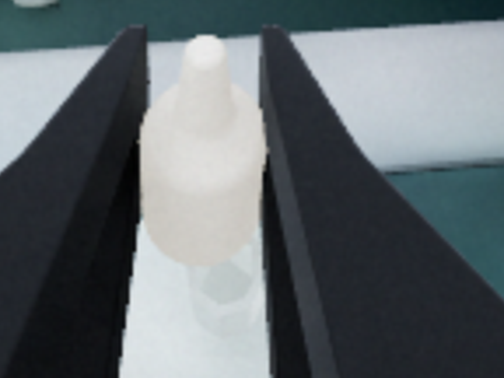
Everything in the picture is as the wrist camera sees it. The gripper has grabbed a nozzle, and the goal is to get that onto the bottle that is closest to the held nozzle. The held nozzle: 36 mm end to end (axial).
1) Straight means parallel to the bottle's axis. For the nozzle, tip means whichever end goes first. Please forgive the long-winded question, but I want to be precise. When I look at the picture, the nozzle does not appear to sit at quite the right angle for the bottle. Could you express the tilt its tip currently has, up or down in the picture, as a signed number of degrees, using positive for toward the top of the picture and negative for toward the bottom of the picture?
-8°

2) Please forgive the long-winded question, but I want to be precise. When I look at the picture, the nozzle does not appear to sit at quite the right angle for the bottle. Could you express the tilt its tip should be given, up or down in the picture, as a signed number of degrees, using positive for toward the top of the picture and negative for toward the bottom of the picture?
+8°

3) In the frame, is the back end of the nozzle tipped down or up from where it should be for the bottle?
up

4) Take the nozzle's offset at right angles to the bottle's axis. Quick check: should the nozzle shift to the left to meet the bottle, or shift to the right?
It should shift to the right.

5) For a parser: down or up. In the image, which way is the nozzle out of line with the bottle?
up

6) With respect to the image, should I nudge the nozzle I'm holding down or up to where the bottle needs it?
down

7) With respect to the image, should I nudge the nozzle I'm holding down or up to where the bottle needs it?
down
